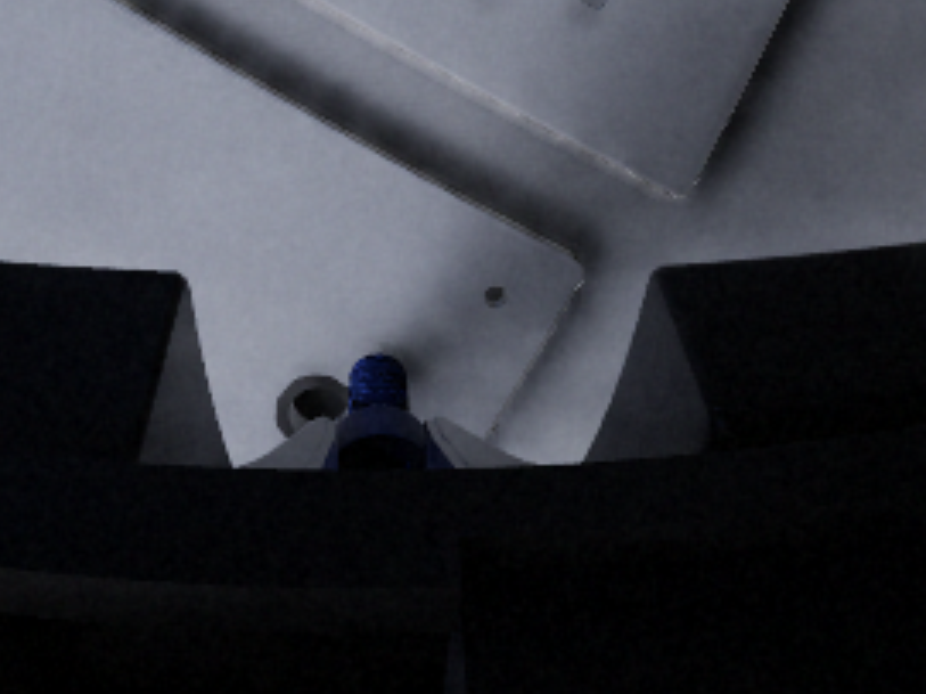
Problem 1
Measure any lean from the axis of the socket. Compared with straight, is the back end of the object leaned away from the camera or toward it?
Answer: Away from the camera
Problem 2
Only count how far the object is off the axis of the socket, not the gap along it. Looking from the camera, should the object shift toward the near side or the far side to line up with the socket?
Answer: Far side
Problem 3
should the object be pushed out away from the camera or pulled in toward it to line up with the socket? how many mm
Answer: pushed out away from the camera, 6.7 mm
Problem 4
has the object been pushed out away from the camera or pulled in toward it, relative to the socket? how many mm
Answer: pulled in toward the camera, 6.7 mm
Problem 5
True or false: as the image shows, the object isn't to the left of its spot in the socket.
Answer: True
